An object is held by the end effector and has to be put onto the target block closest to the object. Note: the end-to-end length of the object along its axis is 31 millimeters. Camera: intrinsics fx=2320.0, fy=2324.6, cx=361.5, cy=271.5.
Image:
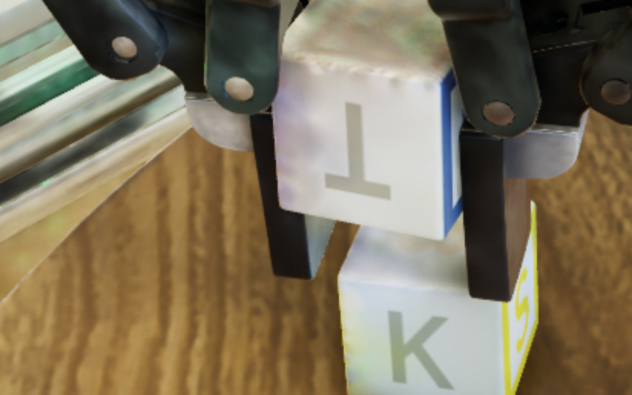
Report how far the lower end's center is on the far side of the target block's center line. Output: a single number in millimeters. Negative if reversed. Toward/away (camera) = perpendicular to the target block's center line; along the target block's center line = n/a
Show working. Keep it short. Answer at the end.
Lower end at (393, 178), target block at (438, 236)
Gap along the axis ≈ 18.9 mm
Pushed straight on, it lands at (398, 268)
Its miss has a component of 30.3 px nearer to the camera
Scale that way ≈ 3.38 px/mm
Offset = 30.3 / 3.38 = 9.0 mm
=> -9.0
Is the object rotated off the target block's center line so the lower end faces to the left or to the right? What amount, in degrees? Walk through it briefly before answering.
Lower end at (393, 178)
30 mm back along its center line: (386, 25)
If it were straight, that would be at (384, 24)
The difference has a component of 2.4 px to the right
At about 6.22 px/mm, that's 2.4 / 6.22 = 0.4 mm
Its top leans asin(0.4 / 30) = 1° that way, so its lower end points to the left
=> left, 1 degree
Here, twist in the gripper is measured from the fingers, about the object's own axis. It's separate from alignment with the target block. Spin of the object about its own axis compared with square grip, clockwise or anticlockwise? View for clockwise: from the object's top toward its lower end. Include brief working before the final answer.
Across its lower end, its midline runs from (313, 162) to (475, 195)
Square in the fingers, that would run from (308, 170) to (479, 187)
So it's rolled about 9° clockwise
=> clockwise
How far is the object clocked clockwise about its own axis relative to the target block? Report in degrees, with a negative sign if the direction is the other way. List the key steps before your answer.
Across its lower end, its midline runs from (313, 162) to (475, 195)
Matched to the target block, that would run from (309, 169) to (479, 188)
So it's rolled about 8° clockwise
=> 8
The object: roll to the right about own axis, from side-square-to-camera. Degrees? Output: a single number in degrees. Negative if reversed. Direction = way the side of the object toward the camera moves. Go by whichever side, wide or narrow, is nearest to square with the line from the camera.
-23
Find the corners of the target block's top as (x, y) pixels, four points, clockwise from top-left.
(377, 181), (537, 197), (502, 295), (335, 276)
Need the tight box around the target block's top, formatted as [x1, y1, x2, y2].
[335, 181, 537, 295]
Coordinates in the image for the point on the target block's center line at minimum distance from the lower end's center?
(434, 147)
